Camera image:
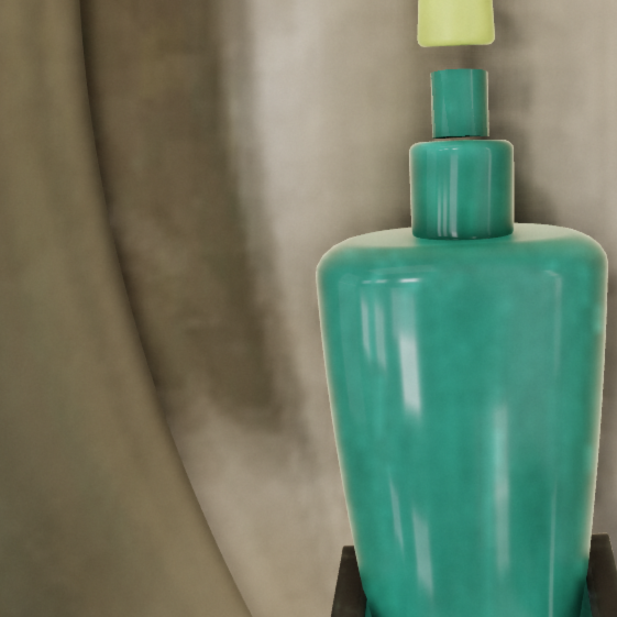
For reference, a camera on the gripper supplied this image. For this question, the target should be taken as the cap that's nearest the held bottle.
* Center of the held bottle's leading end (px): (459, 72)
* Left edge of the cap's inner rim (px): (424, 46)
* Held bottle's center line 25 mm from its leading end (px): (463, 231)
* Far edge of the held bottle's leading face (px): (459, 75)
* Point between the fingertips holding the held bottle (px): (475, 559)
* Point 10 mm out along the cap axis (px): (458, 107)
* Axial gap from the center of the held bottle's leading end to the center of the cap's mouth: 4.3 mm
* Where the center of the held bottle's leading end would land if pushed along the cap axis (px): (458, 45)
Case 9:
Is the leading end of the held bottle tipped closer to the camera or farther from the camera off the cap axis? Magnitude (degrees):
11° farther
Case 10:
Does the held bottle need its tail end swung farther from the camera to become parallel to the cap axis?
Yes
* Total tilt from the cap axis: 11°
